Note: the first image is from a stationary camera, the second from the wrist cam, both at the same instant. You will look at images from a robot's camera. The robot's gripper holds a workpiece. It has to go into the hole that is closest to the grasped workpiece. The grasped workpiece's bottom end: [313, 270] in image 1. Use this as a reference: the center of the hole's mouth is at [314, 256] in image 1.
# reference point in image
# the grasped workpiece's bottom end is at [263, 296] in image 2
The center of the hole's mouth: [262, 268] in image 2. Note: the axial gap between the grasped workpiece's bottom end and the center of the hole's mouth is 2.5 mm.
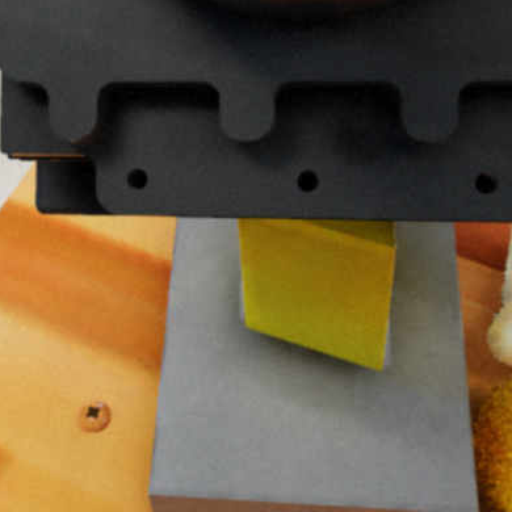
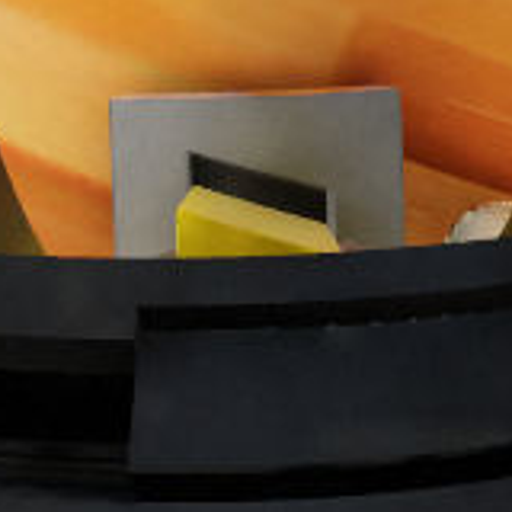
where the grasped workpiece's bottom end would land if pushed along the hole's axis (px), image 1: [312, 277]

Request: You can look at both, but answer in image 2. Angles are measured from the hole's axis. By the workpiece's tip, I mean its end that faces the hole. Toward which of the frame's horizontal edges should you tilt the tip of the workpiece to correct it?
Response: Toward the top edge
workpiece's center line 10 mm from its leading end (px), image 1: [313, 241]

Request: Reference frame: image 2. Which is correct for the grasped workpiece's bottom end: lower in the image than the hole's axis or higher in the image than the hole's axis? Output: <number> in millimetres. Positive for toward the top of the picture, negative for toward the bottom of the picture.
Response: -5.3

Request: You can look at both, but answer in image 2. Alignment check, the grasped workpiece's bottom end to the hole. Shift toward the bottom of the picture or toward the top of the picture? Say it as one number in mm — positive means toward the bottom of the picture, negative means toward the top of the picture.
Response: -5.3
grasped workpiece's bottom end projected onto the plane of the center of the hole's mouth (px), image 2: [262, 292]
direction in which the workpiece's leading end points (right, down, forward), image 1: [0.11, 0.64, 0.76]
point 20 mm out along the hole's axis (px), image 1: [316, 201]

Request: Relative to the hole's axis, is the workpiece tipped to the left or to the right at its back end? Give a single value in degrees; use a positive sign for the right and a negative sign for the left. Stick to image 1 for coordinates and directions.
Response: -1
